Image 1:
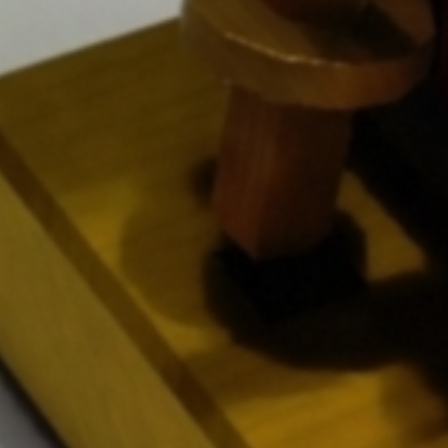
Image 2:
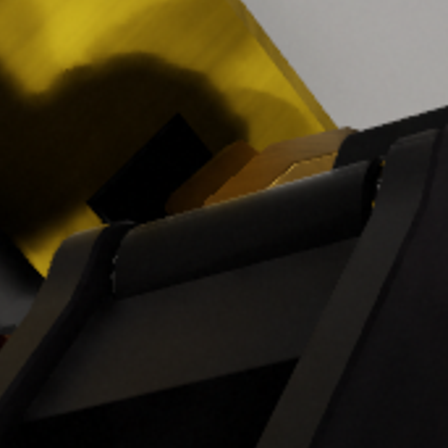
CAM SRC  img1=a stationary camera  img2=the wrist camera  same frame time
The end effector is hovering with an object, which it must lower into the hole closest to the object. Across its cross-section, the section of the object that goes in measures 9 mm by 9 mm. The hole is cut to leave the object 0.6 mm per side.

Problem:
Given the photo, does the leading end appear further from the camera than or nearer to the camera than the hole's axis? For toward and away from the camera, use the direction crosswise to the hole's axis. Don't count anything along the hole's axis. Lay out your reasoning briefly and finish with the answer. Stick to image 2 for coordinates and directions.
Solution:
Image 2: leading end at (219, 199), hole at (172, 205)
Image 1: leading end at (266, 239), hole at (290, 270)
Let g be the gap along the axis, d the offset away from image 2's camera, and s the offset downward in image 2
s ≈ -1.2 mm
In image 2 it looks 3.9 mm out along the axis: 0.43 g + 0.9 d + 0.01 s = 3.9
In image 1 it looks 2.9 mm out along the axis: 0.74 g + 0.23 d + 0.64 s = 2.9
Solving: g = 4.2 mm, d = 2.3 mm
Answer: further

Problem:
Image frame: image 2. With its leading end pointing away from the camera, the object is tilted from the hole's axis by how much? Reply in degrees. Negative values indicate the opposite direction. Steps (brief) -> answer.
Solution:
Leading end at (219, 199)
10 mm back along its center line: (262, 234)
If it were straight, that would be at (272, 209)
The difference has a component of 3.8 px nearer to the camera
At about 10.56 px/mm, that's 3.8 / 10.56 = 0.4 mm
Its back end leans asin(0.4 / 10) = 2° that way, so its leading end points further from the camera
Answer: 2

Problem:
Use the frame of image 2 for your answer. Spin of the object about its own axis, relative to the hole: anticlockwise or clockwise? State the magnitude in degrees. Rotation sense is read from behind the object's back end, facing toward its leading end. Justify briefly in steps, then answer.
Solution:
Across its leading end, its midline runs from (185, 229) to (253, 169)
Matched to the hole, that would run from (184, 229) to (253, 170)
So it's rolled about 1° anticlockwise
Answer: anticlockwise, 1°

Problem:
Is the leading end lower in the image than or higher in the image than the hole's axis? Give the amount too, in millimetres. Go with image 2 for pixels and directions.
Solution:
higher, 1.2 mm

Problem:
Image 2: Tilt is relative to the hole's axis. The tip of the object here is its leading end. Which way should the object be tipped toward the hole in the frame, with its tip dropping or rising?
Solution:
dropping

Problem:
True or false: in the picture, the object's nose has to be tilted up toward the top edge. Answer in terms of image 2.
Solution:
False

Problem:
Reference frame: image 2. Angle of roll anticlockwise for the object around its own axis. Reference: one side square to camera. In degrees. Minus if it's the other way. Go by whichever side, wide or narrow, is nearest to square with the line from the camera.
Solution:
-11
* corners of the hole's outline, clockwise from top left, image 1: (218, 255), (309, 222), (363, 286), (271, 320)
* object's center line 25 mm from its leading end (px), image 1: (308, 18)
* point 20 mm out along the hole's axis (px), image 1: (300, 118)
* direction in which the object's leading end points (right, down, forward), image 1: [-0.18, 0.83, 0.52]
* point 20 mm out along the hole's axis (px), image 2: (277, 225)
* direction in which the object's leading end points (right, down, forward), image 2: [-0.42, -0.27, 0.87]
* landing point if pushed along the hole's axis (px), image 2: (197, 195)
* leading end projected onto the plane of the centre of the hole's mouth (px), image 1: (264, 271)

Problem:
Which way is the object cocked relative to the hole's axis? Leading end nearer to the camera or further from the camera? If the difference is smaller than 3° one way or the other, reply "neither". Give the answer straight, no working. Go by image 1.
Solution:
nearer

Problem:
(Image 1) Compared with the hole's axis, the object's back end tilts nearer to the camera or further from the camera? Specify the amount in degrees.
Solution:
further, 11°
